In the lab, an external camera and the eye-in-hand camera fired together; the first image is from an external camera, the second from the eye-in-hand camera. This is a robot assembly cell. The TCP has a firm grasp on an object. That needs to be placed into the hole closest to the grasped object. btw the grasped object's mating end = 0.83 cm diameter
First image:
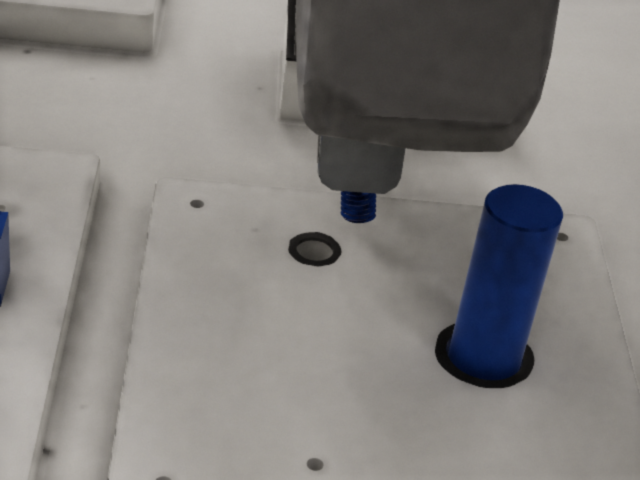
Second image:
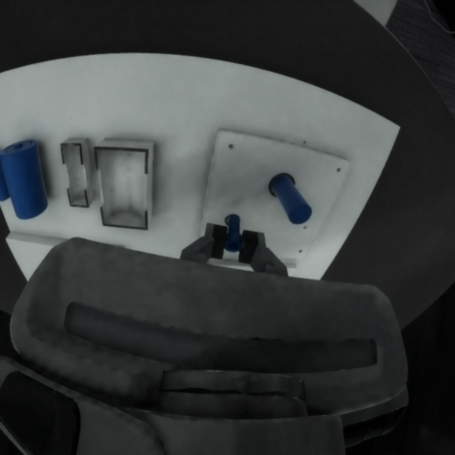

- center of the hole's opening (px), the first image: (314, 248)
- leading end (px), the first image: (358, 215)
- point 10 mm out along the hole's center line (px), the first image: (319, 215)
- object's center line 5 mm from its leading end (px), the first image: (358, 196)
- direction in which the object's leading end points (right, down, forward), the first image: [0.01, 0.87, 0.50]
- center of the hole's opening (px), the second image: (232, 220)
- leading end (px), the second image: (234, 218)
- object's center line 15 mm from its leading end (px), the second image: (233, 232)
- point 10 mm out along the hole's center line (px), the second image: (233, 227)
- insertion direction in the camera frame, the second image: [-0.10, -0.62, 0.78]
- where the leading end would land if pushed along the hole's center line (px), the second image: (233, 211)
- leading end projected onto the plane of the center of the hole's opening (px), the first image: (352, 248)
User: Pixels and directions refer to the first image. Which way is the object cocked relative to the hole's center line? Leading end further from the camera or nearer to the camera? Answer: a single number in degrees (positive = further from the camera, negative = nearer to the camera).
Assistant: -7
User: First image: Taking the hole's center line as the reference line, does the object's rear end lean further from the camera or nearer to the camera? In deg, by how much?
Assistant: further, 7°
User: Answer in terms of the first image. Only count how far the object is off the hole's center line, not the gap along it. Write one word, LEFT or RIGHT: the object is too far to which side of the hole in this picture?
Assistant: RIGHT
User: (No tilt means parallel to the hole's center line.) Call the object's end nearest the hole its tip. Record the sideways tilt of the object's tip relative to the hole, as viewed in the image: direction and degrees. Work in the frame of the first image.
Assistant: Right, 8°
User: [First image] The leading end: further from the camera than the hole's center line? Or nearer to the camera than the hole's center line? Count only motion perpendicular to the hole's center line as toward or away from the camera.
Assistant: further
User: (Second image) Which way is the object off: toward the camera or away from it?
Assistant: Toward the camera, 8.9 mm.
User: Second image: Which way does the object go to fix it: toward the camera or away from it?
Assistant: Away from the camera, 8.9 mm.
